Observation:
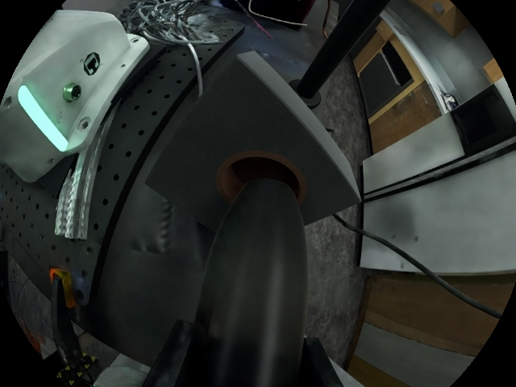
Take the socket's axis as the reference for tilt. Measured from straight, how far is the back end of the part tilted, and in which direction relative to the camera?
9°, away from the camera
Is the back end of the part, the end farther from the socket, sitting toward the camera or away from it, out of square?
Away from it
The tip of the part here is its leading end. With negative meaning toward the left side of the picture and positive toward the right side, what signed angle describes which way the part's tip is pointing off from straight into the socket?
-2°
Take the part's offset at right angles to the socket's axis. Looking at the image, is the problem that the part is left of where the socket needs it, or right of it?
It's right of it.
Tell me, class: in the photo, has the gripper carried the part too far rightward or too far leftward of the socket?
It has carried it too far rightward.
